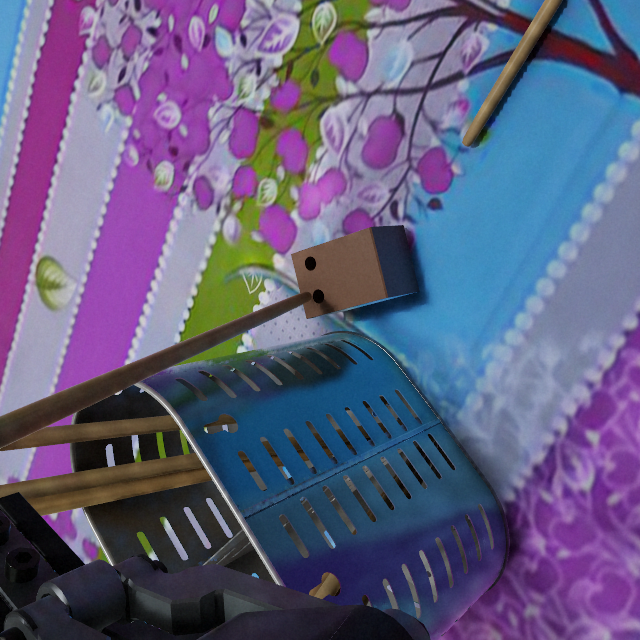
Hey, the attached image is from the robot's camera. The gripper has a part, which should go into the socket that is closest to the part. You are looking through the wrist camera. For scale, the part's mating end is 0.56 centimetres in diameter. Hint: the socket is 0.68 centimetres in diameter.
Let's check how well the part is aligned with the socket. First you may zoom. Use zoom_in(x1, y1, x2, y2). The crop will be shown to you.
zoom_in(230, 250, 330, 350)
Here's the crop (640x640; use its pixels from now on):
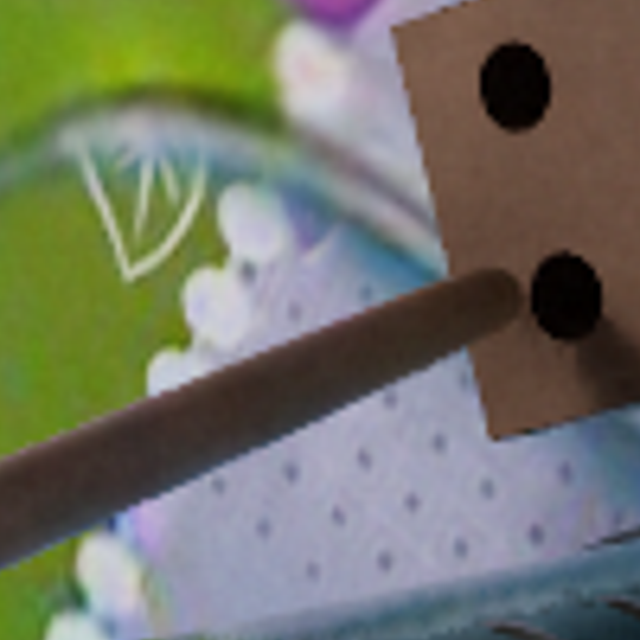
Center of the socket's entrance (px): (566, 297)
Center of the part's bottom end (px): (503, 292)
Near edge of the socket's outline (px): (602, 291)
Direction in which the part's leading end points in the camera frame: [0.41, -0.22, 0.89]
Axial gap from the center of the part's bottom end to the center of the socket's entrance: 3.7 mm
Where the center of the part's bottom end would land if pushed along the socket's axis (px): (534, 287)

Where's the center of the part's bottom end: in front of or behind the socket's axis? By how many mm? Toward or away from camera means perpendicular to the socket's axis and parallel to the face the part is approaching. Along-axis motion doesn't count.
Behind, 2.8 mm

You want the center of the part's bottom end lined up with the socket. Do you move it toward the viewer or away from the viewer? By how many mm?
Toward, 2.8 mm

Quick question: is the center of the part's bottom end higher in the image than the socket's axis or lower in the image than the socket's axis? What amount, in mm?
Higher, 1.1 mm

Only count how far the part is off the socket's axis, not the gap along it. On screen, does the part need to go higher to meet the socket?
No

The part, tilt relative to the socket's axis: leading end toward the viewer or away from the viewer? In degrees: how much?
Away, 11°

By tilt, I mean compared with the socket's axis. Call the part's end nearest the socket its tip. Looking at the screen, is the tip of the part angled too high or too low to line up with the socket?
Too high
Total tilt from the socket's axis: 13°
